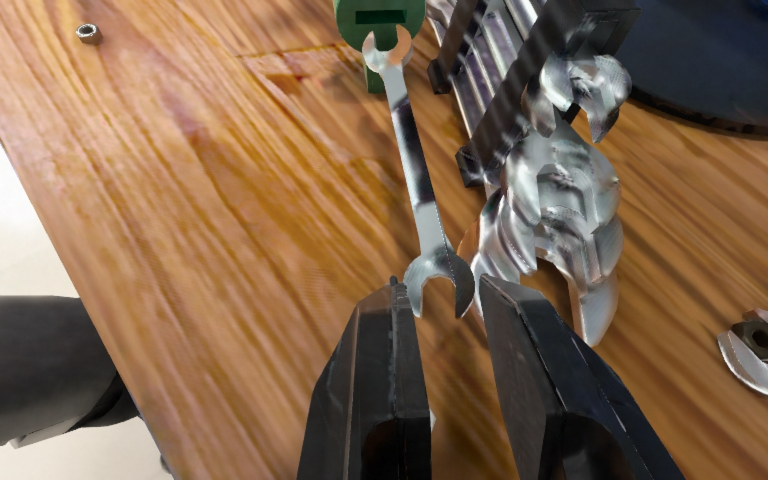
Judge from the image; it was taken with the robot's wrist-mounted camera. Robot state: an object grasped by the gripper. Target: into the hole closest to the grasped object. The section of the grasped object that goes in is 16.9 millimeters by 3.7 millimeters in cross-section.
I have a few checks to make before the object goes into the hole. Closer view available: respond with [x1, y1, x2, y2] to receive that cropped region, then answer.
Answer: [260, 0, 500, 240]
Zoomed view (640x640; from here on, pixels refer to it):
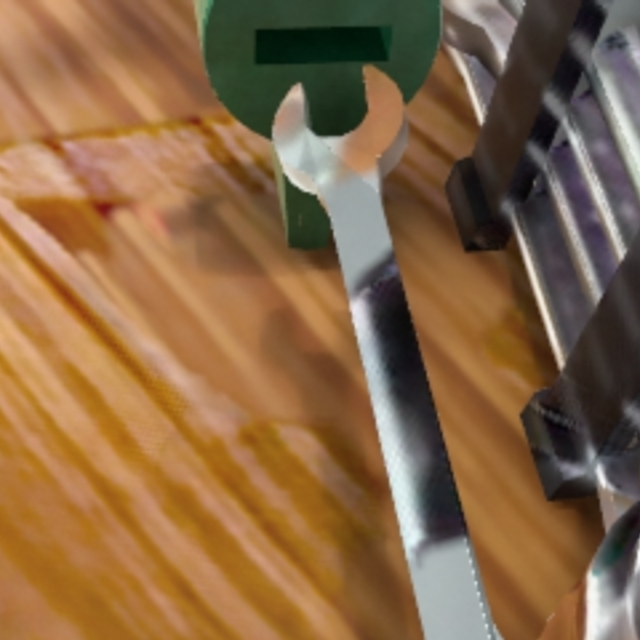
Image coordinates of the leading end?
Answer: (331, 84)
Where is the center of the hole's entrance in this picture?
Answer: (323, 45)
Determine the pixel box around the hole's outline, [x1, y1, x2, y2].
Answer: [254, 25, 393, 65]
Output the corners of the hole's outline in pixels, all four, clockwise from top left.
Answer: (254, 29), (393, 25), (388, 60), (254, 65)
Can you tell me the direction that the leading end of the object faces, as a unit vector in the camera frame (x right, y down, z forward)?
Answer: [-0.17, -0.92, 0.35]
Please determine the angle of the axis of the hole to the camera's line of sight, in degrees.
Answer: 36°
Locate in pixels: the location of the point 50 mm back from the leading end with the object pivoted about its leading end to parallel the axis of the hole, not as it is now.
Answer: (401, 388)
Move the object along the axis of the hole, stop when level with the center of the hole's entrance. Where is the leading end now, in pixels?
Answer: (322, 44)
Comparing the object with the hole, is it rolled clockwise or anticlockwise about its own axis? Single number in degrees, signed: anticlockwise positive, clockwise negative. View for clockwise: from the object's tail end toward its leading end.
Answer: 18
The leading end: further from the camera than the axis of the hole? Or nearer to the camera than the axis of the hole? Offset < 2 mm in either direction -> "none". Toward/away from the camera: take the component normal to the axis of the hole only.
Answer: none
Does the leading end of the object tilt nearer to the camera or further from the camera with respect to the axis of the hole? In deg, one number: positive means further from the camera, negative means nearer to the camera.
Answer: -6
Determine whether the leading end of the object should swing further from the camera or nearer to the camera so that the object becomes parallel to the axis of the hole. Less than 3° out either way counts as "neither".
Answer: further
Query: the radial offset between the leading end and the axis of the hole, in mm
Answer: 0.2 mm
